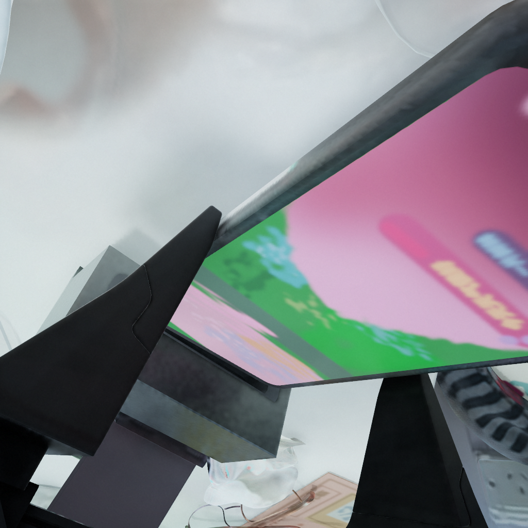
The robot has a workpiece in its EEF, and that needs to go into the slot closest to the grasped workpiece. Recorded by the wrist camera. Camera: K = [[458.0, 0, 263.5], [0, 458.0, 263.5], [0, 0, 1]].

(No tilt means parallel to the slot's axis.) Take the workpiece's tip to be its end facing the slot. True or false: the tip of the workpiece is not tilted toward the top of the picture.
False
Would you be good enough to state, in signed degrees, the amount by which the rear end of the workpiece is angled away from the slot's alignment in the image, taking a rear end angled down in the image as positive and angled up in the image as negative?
+2°
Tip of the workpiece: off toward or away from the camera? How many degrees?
Away, 10°
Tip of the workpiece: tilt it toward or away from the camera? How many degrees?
Toward, 10°
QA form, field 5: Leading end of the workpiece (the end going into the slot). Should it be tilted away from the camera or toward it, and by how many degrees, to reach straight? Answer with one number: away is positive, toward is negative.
-10°
